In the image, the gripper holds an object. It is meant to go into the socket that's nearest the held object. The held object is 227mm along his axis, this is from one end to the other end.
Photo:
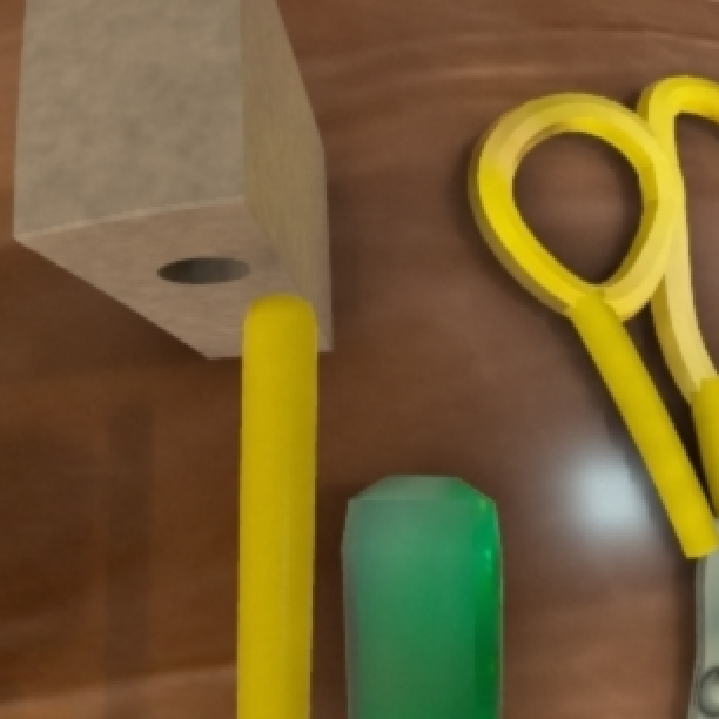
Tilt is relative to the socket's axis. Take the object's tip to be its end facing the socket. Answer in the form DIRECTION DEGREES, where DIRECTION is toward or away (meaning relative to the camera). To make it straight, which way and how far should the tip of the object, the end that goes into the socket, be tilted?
toward 4

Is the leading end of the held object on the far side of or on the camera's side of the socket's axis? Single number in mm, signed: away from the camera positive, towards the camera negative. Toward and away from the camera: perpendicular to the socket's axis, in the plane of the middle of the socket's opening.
-6.5

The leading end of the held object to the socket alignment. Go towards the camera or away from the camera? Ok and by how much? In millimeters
6.5 mm away

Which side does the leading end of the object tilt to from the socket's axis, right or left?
Right

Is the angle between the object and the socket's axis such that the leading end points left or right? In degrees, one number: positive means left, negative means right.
-3
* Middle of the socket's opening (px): [204, 271]
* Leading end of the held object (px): [281, 299]
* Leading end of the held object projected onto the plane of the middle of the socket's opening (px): [279, 252]
